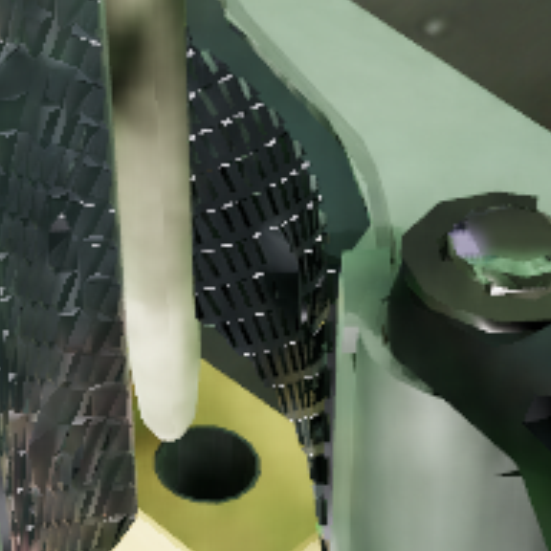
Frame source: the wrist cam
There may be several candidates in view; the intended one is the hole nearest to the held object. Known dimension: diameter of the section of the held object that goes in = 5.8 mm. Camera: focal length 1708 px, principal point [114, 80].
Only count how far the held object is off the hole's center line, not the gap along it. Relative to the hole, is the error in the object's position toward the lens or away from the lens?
Away from the lens
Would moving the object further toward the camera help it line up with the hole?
Yes
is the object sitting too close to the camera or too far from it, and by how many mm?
too far from the camera, 1 mm
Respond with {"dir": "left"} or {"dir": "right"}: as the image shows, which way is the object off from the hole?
{"dir": "left"}
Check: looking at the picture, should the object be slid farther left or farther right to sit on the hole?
Farther right
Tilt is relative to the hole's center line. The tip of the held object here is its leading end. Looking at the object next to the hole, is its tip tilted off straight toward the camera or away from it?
Its tip is tilted off toward the camera.
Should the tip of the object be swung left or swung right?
It should be swung left.
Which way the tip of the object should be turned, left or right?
It should be turned to the left.
